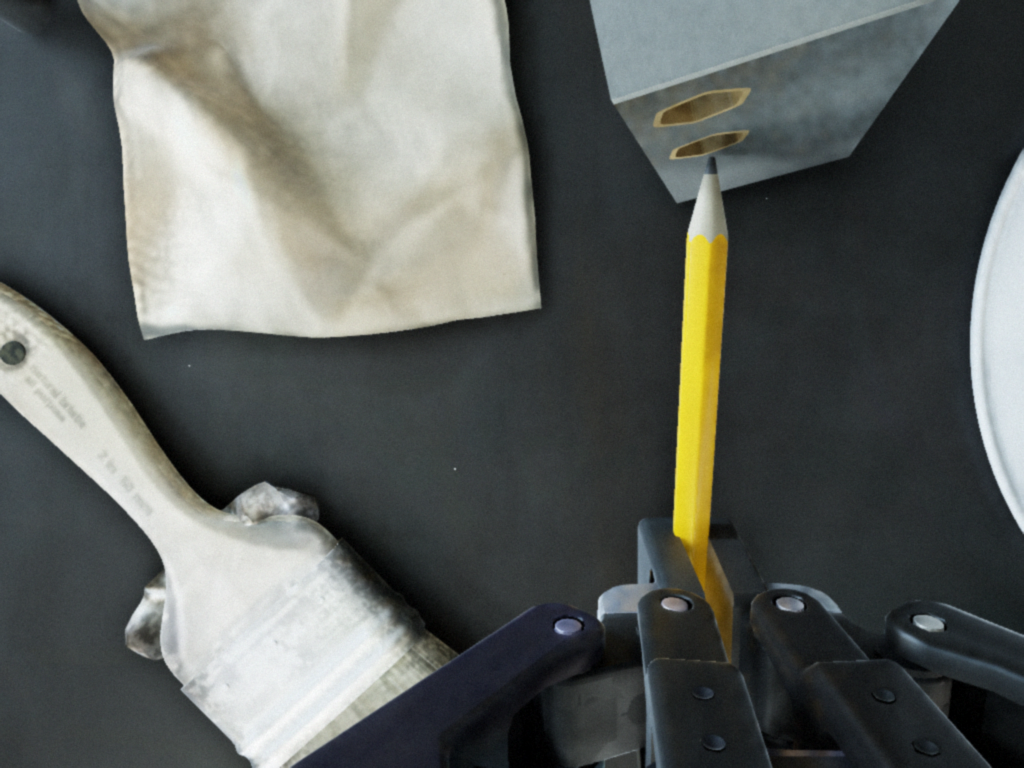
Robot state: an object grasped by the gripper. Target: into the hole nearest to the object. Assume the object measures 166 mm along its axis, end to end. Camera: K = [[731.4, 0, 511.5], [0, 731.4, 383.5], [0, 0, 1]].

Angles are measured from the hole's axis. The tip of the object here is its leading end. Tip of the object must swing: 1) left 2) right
1
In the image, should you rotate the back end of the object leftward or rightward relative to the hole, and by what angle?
Rightward, 15°
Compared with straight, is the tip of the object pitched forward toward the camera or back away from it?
The tip is pitched forward toward the camera.
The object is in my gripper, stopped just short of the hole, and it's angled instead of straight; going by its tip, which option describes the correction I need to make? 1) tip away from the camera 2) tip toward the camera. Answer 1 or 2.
1
